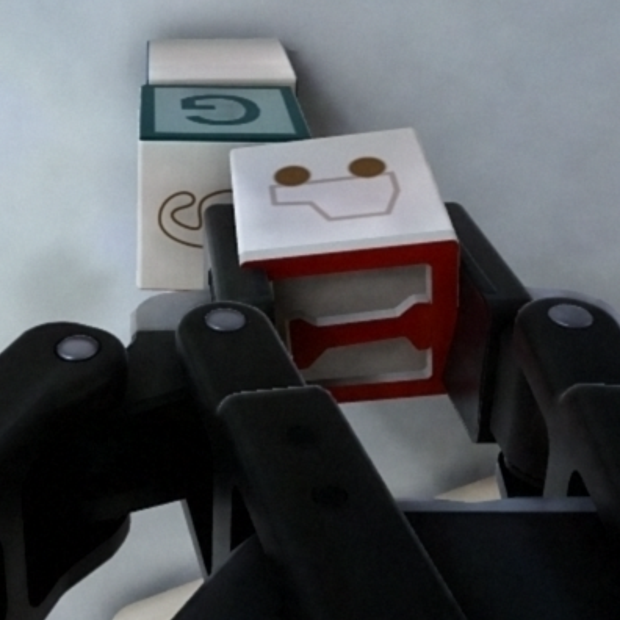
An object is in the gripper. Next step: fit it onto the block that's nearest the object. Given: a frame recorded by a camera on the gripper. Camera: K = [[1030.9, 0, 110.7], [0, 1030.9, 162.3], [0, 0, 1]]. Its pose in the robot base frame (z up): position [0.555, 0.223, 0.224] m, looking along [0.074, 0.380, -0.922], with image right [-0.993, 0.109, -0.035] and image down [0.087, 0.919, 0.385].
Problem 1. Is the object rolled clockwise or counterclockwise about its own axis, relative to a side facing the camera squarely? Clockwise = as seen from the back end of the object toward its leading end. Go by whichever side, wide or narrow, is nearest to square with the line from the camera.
Clockwise
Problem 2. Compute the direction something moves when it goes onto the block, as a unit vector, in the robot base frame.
[0.00, 0.00, -1.00]
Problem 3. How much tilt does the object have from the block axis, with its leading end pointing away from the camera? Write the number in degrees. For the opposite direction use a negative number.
-10
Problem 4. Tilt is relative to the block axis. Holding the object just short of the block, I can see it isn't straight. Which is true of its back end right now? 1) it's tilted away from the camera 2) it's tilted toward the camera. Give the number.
1
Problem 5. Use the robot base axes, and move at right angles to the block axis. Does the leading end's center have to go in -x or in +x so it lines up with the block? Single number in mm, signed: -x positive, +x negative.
-17.5
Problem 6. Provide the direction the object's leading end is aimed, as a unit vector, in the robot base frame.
[-0.03, -0.19, -0.98]
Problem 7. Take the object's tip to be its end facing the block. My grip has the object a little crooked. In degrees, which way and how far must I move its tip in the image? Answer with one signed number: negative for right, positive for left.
4°
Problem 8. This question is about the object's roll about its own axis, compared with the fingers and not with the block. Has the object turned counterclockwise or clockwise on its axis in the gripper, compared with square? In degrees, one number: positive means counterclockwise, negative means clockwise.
9
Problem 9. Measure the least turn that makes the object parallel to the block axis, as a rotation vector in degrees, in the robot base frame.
[11, -2, 0]
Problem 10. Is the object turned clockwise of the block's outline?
No.
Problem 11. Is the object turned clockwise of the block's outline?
No.
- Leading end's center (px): [326, 209]
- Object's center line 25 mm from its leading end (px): [347, 308]
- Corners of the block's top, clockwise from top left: [137, 137], [316, 139], [303, 295], [136, 292]
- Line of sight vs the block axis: 26 degrees
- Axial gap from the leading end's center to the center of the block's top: 3.6 mm
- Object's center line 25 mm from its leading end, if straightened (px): [353, 281]
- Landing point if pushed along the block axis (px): [323, 200]
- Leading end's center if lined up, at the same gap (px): [224, 227]
